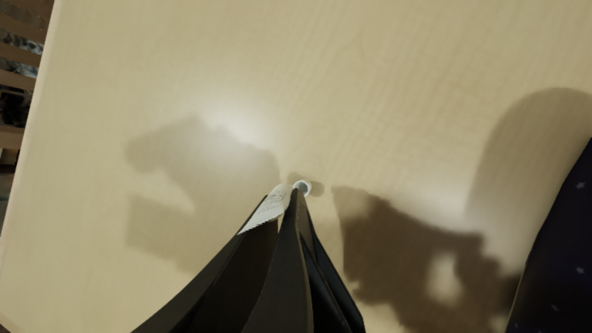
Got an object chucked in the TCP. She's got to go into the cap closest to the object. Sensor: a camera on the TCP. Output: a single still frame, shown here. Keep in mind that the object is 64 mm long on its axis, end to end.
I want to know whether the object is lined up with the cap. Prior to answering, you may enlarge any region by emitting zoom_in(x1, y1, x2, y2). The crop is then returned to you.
zoom_in(260, 150, 360, 250)
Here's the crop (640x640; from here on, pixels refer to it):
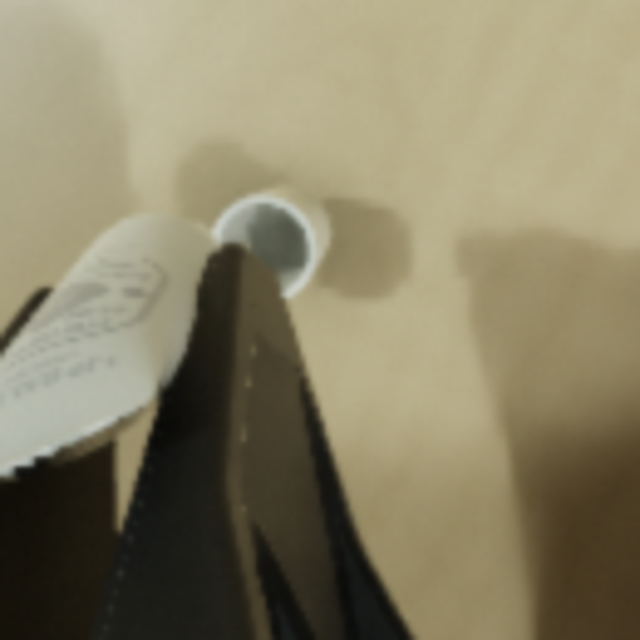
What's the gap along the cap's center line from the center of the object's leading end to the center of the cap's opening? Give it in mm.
Hard to tell from nearly end-on: roughly 27 to 47 mm. A look from the side would help.
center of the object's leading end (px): [191, 248]
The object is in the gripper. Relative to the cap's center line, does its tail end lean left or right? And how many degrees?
right, 1 degree
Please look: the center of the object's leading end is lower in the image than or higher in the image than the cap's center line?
higher
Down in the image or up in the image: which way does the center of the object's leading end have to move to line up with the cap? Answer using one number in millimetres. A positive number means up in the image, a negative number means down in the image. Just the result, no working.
-4.8
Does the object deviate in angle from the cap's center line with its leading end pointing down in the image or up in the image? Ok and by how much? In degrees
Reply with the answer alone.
up, 6 degrees
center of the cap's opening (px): [263, 249]
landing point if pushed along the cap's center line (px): [244, 214]
